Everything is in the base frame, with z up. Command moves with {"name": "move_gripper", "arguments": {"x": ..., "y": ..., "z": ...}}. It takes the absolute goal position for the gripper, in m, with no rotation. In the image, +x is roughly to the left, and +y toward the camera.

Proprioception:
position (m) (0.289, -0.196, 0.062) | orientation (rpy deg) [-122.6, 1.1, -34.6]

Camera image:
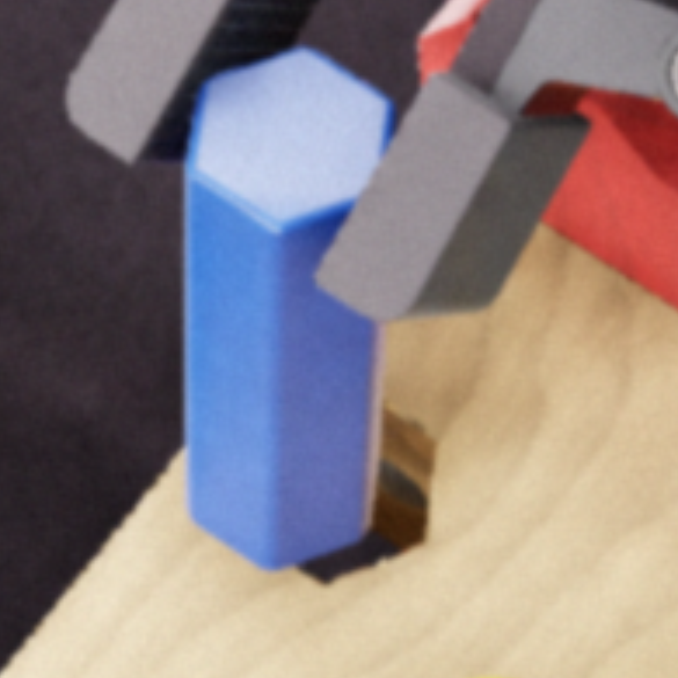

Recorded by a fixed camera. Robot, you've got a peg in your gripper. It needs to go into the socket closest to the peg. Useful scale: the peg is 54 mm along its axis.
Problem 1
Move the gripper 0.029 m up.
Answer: {"name": "move_gripper", "arguments": {"x": 0.289, "y": -0.196, "z": 0.091}}

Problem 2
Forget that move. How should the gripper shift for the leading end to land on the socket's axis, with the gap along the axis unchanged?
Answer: {"name": "move_gripper", "arguments": {"x": 0.285, "y": -0.198, "z": 0.062}}
